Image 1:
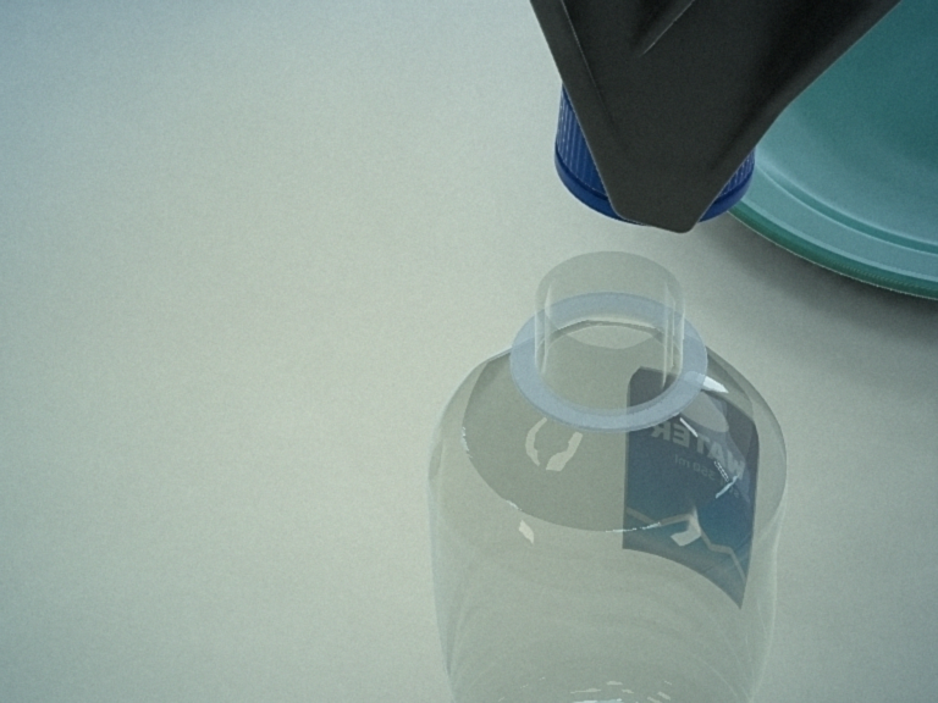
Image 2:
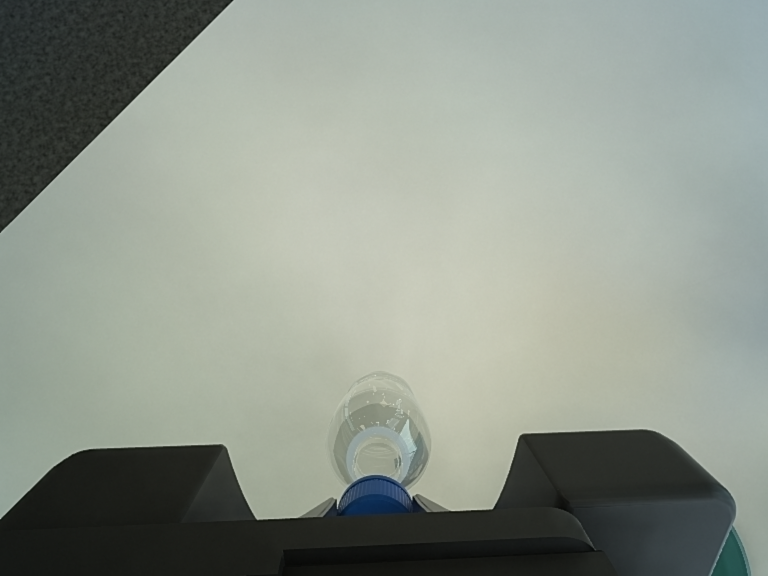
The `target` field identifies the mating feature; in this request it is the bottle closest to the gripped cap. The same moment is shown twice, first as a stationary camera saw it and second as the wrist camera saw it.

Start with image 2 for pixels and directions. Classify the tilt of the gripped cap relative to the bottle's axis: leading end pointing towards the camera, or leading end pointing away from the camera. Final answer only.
Towards
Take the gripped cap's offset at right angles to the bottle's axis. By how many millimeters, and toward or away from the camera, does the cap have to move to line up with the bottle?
6.2 mm toward the camera.
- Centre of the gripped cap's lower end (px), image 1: (653, 163)
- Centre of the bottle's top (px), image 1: (609, 301)
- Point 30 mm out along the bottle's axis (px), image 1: (612, 155)
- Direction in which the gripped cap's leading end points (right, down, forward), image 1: [-0.04, 0.72, 0.69]
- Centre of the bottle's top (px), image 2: (377, 469)
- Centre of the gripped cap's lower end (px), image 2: (375, 513)
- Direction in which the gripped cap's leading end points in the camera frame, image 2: [-0.01, 0.03, 1.00]
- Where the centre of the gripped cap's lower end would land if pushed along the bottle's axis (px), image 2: (376, 483)
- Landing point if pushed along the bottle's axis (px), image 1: (649, 298)
